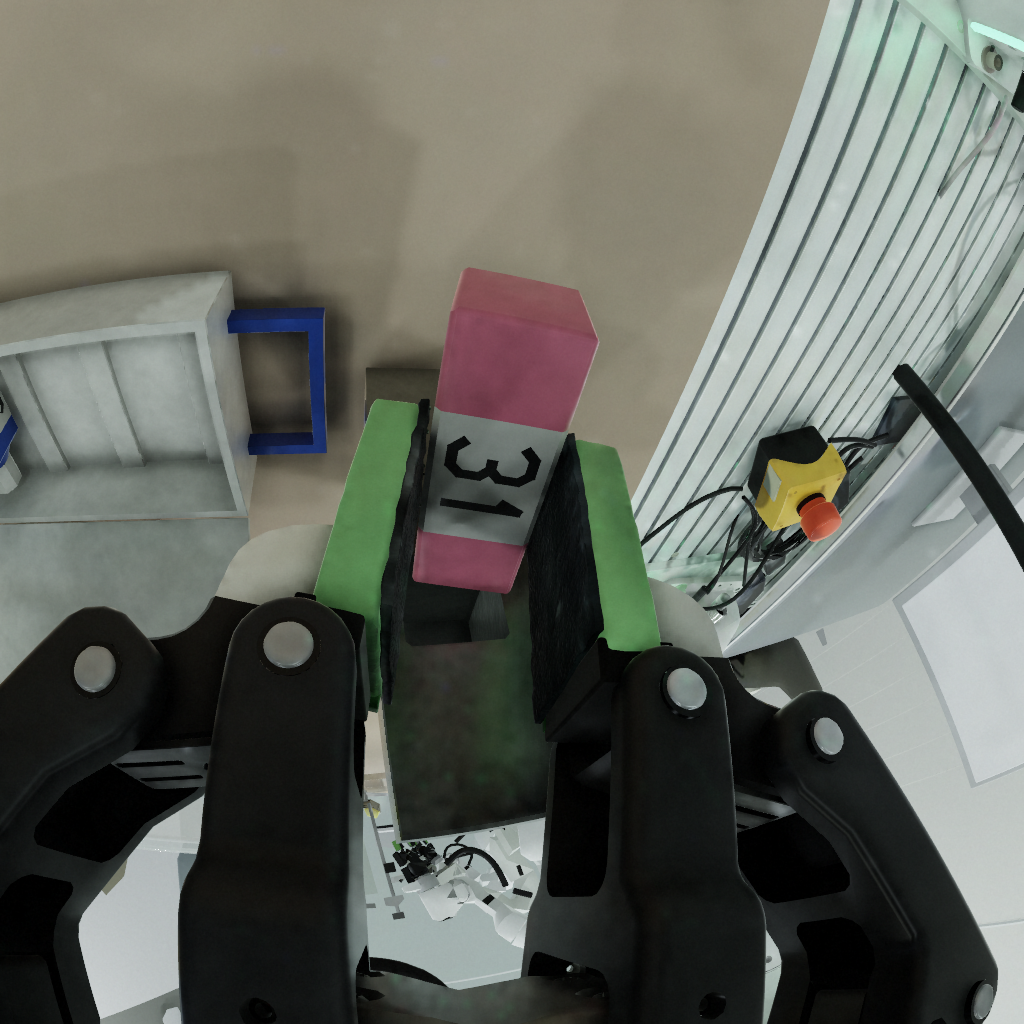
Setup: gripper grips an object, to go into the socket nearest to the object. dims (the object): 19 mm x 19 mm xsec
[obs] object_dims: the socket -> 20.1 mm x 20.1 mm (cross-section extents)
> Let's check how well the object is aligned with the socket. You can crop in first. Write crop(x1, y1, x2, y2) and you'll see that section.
crop(230, 220, 760, 750)
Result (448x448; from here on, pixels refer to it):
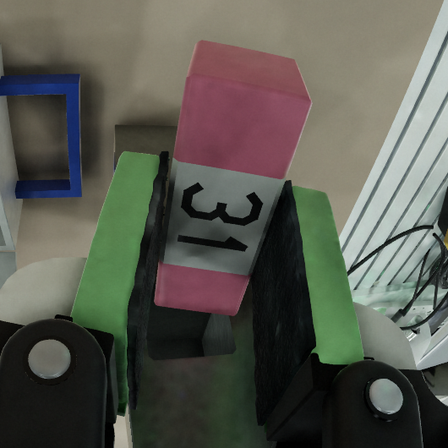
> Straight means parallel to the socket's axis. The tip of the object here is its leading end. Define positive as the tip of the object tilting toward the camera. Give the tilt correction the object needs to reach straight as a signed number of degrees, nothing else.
-6
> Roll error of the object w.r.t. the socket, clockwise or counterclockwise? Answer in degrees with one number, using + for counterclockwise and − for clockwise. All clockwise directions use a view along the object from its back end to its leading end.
-13
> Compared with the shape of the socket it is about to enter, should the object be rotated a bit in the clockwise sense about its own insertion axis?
No
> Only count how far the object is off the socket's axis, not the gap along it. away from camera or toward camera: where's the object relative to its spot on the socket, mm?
away from camera, 8.7 mm
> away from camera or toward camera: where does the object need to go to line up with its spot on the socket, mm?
toward camera, 8.7 mm
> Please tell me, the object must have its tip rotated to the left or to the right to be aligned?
To the left.
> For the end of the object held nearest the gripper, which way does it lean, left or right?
left
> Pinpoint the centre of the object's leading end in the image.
[197, 281]
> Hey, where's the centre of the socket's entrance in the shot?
[187, 318]
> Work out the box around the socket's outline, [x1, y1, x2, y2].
[140, 280, 237, 360]
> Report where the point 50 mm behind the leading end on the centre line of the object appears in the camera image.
[244, 85]
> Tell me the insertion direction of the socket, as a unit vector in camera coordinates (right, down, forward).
[-0.23, 0.62, 0.75]
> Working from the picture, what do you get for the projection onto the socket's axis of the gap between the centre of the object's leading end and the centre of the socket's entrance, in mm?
2.9 mm
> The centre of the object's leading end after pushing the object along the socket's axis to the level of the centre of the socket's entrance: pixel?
[195, 288]
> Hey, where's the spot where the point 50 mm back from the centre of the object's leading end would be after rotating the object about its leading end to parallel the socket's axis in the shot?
[248, 101]
